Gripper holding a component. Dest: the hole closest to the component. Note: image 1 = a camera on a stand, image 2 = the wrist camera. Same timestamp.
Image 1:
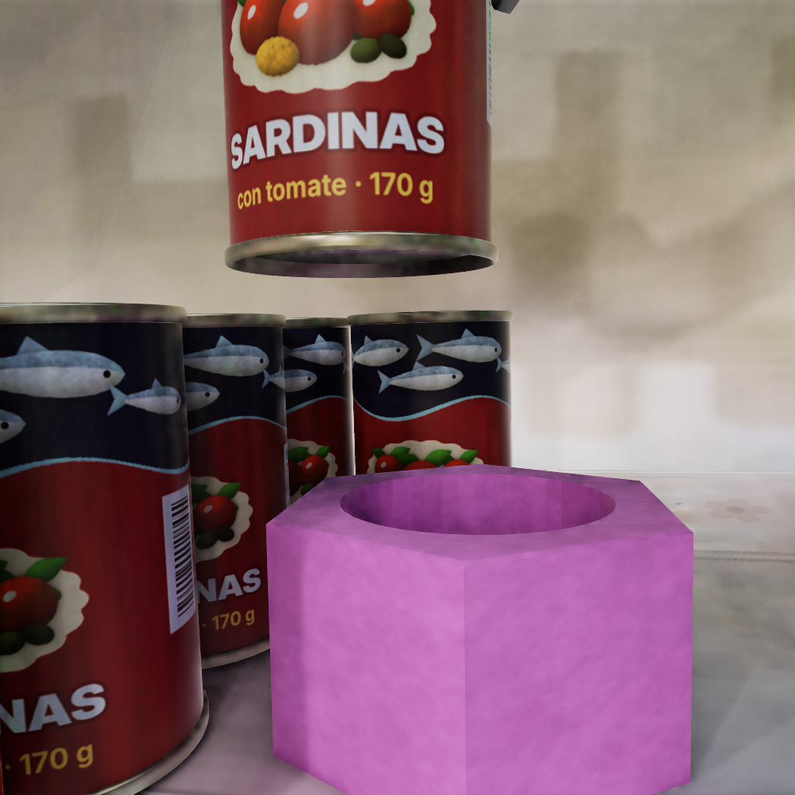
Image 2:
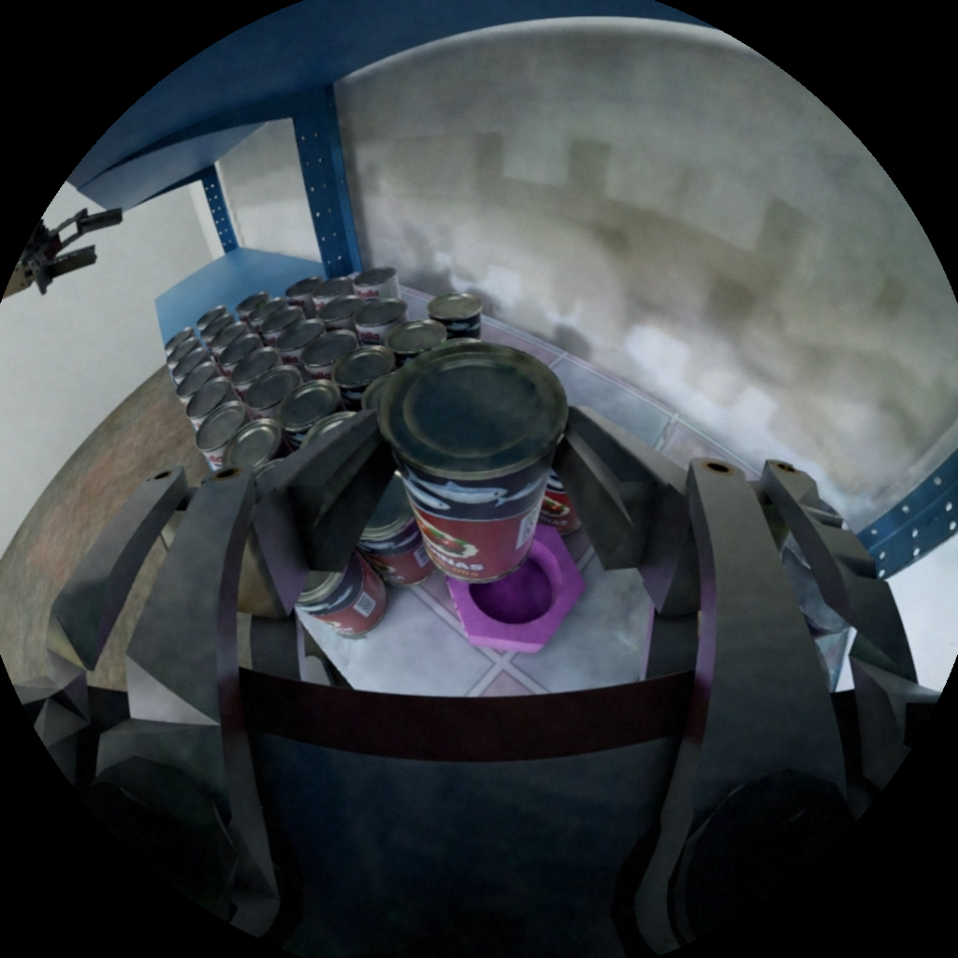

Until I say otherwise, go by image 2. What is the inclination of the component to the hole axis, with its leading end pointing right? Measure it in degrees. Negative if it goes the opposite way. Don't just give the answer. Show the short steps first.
Leading end at (478, 529)
50 mm back along its center line: (475, 471)
If it were straight, that would be at (476, 469)
The difference has a component of 0.4 px left
At about 2.71 px/mm, that's 0.4 / 2.71 = 0.1 mm
Its top leans asin(0.1 / 50) = 0° that way
Answer: 0

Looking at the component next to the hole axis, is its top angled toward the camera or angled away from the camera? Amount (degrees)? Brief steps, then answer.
If it were straight, the component would be seen about 26° from end-on
It's seen about 25° from end-on
Its top leans 26 - 25 = 1° toward the camera, so its leading end points away from the camera
Answer: Toward, 1°

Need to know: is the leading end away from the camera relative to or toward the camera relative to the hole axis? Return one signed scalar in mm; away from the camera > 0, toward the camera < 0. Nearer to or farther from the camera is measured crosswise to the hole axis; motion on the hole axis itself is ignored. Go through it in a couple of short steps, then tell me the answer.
Image 2: leading end at (478, 529), hole at (514, 577)
Image 1: leading end at (362, 266), hole at (474, 498)
Let g be the gap along the axis, d the offset away from image 2's camera, and s the offset to the right in image 2
s ≈ -22.1 mm
In image 2 it looks 18.4 mm out along the axis: 0.32 g + 0.93 d + 0.15 s = 18.4
In image 1 it looks 46.7 mm out along the axis: 0.98 g + 0.19 d + 0.11 s = 46.7
Solving: g = 48.9 mm, d = 6.5 mm
Answer: 6.5
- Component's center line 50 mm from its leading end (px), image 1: (357, 11)
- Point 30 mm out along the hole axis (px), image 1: (473, 358)
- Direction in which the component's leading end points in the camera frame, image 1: [0.02, 1.00, 0.08]
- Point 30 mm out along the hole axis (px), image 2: (519, 560)
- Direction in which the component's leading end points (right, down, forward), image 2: [0.02, 0.56, 0.83]
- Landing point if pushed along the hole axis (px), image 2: (479, 564)
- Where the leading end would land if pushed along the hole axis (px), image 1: (367, 503)
